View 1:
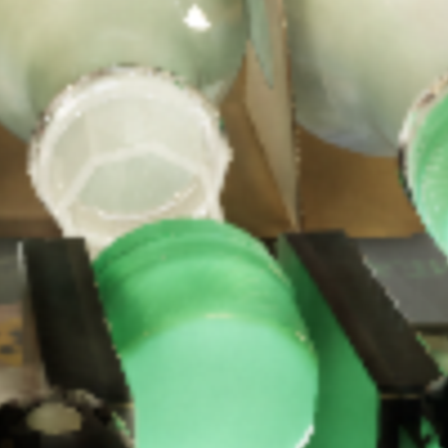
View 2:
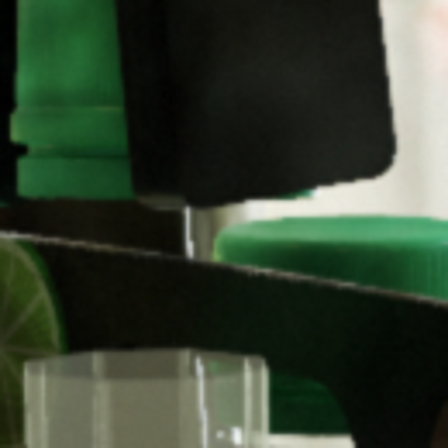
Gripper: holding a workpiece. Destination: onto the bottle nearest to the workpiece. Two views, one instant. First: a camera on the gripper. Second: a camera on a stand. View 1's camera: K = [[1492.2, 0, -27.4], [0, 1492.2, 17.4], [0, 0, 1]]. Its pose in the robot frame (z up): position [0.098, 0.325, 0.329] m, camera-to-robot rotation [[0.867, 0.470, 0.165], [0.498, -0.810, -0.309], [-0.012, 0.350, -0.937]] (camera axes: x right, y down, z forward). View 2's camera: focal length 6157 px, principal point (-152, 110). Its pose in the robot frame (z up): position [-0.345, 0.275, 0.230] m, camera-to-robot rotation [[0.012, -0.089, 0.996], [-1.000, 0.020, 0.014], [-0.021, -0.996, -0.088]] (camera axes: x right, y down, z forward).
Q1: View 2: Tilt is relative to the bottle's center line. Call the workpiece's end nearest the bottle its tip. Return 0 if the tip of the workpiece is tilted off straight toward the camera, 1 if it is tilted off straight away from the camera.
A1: 0
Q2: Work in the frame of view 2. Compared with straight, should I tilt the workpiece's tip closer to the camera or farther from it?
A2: Farther from the camera.
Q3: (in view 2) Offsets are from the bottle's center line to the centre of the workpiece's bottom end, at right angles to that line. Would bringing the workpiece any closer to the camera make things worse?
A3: No
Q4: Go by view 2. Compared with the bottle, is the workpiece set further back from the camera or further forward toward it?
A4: Further back
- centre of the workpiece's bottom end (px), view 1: (178, 307)
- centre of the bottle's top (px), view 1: (140, 217)
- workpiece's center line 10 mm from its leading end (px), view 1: (194, 360)
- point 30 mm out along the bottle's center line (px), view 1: (167, 353)
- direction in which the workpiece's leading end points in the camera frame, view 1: [-0.05, -0.41, 0.91]
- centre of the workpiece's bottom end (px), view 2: (168, 197)
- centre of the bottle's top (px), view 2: (145, 365)
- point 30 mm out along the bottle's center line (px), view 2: (139, 2)
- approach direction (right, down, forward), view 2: [0.02, 1.00, 0.09]
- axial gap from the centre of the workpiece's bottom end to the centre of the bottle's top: 13.3 mm
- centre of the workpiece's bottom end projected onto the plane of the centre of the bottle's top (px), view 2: (171, 356)
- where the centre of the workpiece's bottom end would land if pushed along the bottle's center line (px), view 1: (165, 250)
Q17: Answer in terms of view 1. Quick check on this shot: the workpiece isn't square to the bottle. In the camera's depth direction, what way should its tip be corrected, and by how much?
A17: Away from the camera, 4.6°
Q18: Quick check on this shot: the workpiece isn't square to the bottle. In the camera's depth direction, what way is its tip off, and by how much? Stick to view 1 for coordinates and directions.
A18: Toward the camera, 4.6°
